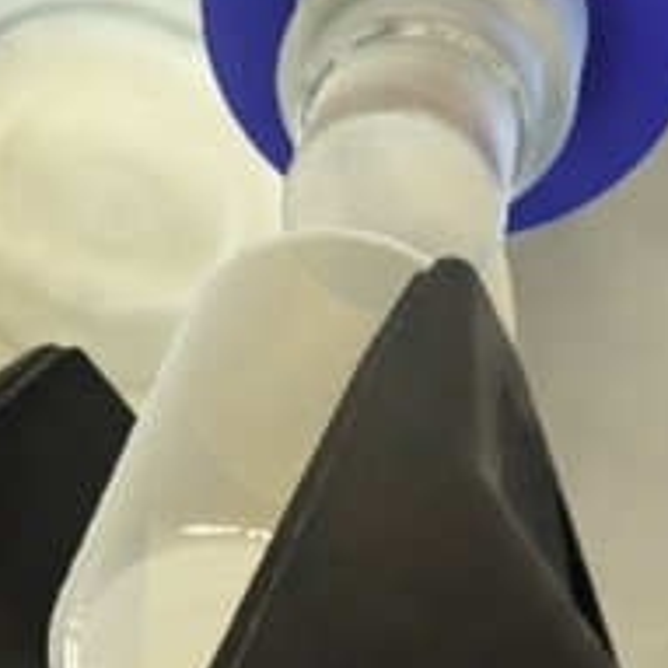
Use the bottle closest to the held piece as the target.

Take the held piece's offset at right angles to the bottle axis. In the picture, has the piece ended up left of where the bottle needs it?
Yes
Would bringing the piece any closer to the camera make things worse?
No
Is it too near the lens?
No
